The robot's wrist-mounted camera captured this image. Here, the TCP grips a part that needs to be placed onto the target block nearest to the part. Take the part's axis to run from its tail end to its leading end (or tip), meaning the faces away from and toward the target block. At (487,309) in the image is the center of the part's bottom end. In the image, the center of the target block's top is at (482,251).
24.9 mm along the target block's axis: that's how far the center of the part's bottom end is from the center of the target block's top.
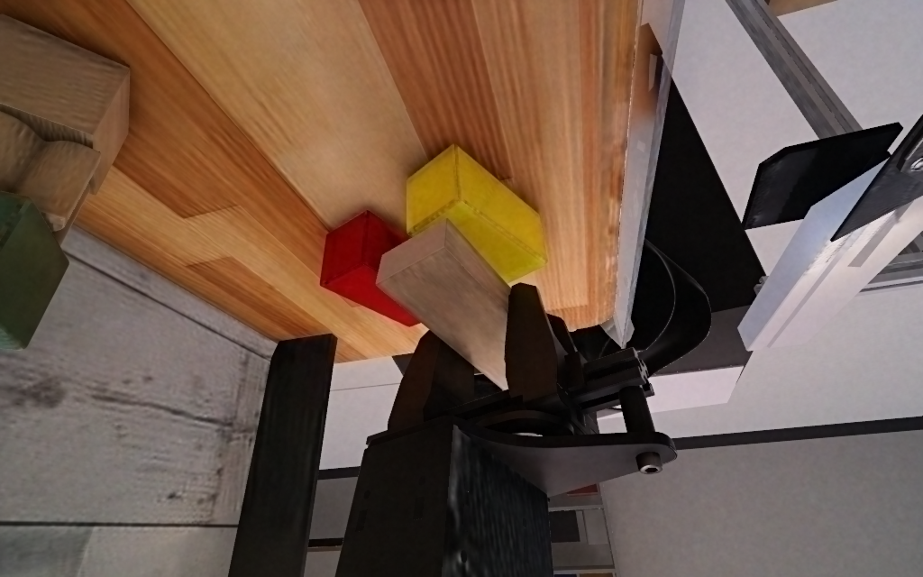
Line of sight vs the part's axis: 49.2 deg
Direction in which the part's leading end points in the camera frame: [0.02, -0.72, 0.69]

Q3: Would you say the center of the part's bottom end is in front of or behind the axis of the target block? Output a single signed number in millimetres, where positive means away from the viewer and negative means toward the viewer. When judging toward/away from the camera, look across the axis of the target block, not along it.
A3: 4.0
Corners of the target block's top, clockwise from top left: (404,234), (458,199), (550,265), (499,289)
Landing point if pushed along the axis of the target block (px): (482,256)
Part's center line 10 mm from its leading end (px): (487,329)

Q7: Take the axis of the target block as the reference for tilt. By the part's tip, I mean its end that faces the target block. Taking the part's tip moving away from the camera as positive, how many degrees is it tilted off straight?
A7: 13.8°

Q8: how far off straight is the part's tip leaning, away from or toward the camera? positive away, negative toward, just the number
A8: +13.8°

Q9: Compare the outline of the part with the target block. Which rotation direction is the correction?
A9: Counterclockwise

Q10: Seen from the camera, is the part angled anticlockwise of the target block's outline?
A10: No

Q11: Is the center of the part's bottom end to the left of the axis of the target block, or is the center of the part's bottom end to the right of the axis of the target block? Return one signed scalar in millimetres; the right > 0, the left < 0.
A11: 0.0
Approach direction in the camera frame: [-0.04, -0.86, 0.50]

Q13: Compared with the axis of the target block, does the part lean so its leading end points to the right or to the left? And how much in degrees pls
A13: Right, 2.5 deg

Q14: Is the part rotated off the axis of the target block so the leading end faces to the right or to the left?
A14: Right
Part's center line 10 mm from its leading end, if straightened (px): (489,333)
